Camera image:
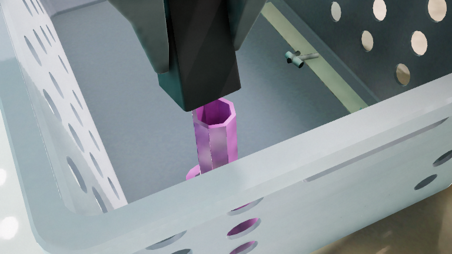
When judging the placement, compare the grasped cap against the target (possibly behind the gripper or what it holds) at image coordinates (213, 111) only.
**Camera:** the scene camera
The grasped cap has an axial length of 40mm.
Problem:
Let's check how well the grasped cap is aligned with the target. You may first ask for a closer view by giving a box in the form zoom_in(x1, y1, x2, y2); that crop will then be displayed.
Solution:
zoom_in(90, 0, 300, 210)
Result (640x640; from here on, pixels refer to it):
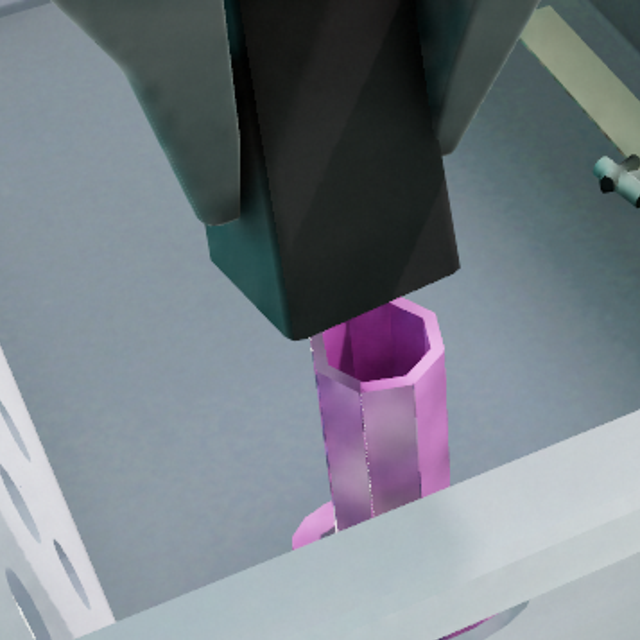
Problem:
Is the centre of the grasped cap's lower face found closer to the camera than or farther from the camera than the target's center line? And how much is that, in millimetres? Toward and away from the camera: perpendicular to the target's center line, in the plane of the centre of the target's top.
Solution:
2.9 mm closer
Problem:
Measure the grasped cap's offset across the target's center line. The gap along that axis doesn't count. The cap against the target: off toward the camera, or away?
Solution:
toward the camera
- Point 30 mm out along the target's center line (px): (357,125)
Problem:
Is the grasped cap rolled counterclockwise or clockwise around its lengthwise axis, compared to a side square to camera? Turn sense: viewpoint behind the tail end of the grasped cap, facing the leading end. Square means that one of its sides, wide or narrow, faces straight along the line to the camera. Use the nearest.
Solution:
Counterclockwise
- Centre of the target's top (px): (376,341)
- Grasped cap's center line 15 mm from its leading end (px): (311,131)
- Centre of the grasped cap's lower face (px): (332,260)
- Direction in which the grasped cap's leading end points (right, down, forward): [0.10, 0.77, 0.63]
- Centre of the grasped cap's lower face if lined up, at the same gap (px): (367,237)
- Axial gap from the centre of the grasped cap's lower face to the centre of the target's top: 15.5 mm
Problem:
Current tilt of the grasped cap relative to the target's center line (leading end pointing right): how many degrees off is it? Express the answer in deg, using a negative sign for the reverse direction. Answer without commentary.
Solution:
3
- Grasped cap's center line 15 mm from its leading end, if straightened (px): (319,144)
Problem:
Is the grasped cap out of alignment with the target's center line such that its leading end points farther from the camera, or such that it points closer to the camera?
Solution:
Closer
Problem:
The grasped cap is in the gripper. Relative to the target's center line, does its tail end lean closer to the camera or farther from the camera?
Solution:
Farther
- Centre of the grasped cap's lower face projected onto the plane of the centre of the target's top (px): (344,364)
